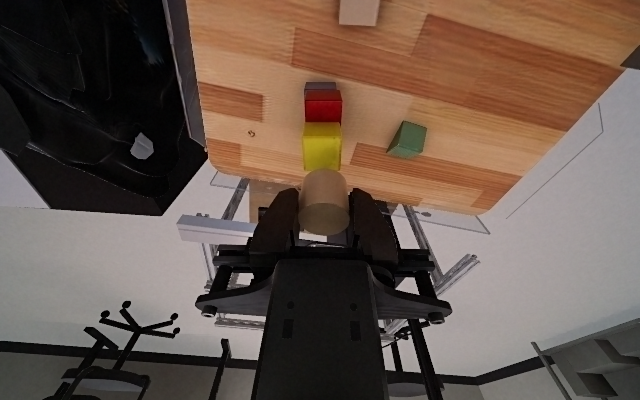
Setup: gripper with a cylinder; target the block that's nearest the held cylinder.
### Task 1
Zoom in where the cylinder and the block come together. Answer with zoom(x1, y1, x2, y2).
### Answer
zoom(260, 110, 400, 250)
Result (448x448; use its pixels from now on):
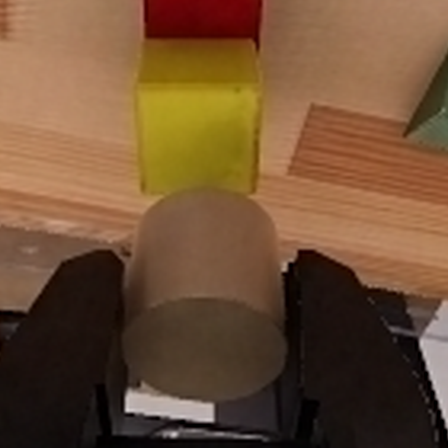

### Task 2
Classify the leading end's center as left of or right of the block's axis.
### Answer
Right

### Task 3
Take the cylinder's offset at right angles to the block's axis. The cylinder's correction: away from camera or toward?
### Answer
Toward the camera.

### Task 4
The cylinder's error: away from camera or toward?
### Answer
Away from the camera.

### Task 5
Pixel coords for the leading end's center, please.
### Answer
(206, 243)

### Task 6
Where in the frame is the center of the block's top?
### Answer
(197, 146)

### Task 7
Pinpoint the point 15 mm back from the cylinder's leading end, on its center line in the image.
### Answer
(205, 296)

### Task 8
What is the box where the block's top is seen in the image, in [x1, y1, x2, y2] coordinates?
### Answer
[131, 86, 261, 198]

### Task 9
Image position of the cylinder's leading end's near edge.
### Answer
(207, 184)

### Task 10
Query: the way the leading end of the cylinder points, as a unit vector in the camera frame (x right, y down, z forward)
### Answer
[0.03, -0.71, 0.71]

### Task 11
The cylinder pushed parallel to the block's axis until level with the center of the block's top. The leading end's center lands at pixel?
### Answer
(206, 161)

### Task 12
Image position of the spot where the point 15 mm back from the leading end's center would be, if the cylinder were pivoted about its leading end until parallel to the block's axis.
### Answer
(205, 292)

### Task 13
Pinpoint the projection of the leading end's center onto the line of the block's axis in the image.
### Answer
(195, 227)

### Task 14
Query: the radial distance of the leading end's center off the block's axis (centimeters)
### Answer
0.45

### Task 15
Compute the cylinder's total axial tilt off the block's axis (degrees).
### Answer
4.2
